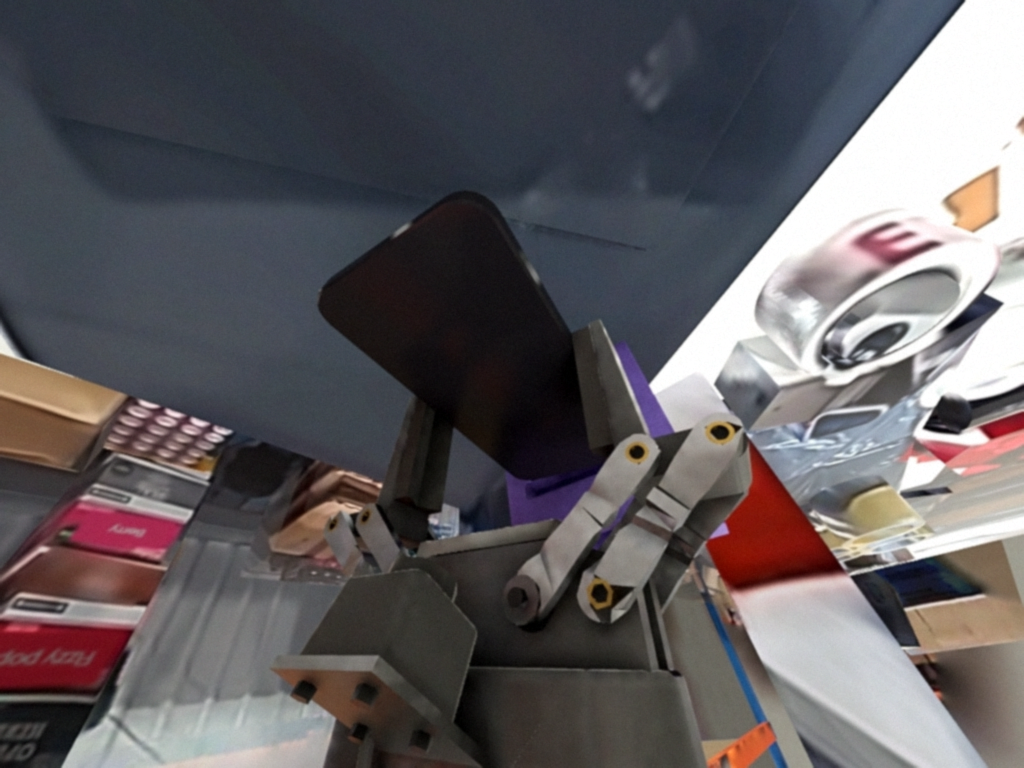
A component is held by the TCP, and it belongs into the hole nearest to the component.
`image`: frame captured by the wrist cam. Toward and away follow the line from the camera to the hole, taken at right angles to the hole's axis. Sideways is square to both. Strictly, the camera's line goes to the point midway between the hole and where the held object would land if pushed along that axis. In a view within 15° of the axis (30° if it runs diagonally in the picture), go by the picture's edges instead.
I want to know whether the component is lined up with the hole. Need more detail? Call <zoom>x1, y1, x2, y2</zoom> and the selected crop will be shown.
<zoom>280, 140, 810, 670</zoom>
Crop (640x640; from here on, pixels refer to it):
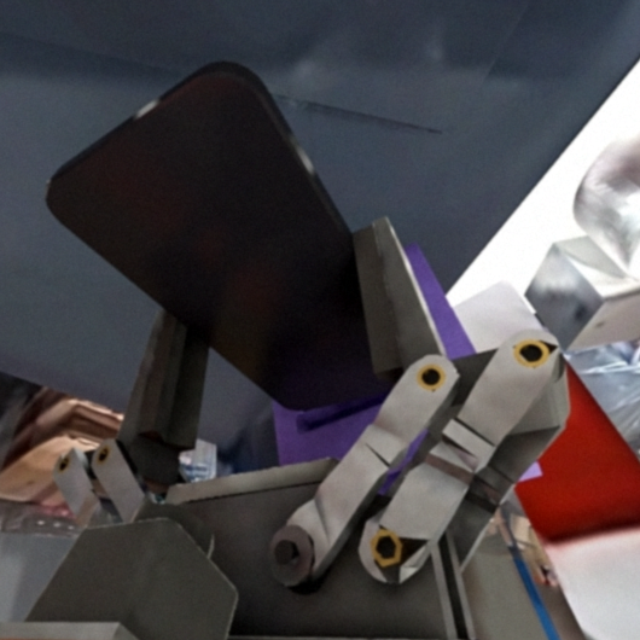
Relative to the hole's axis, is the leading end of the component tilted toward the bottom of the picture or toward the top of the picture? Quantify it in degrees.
3° down
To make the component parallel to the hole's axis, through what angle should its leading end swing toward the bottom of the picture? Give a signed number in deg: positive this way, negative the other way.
-3
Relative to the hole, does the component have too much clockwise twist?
Yes.
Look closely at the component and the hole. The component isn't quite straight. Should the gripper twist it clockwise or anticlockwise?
anticlockwise
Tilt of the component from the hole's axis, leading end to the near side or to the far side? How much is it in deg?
3° to the near side
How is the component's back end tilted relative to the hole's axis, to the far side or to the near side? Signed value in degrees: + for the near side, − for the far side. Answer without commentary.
-3
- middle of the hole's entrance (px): (360, 400)
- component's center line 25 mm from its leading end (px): (335, 368)
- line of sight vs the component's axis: 35°
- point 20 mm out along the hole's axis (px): (344, 386)
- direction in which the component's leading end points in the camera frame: [0.51, 0.60, 0.62]
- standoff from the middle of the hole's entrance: 8.8 mm
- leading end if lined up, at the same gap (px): (353, 394)
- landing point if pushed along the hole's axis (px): (362, 398)
